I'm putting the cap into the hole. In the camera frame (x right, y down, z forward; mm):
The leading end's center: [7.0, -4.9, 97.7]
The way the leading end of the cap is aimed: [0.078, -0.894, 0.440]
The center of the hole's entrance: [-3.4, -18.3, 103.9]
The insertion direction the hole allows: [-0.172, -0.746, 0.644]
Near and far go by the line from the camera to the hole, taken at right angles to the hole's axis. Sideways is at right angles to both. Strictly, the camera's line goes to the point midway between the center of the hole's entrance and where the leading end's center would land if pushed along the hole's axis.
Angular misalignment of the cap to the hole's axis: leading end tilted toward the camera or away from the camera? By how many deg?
toward, 12°
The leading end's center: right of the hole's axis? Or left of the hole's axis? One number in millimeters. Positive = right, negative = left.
+6.8
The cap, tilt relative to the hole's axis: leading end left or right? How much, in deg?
right, 17°
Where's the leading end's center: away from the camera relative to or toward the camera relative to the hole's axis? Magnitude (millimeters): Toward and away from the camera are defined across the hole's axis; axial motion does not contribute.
away, 5.6 mm
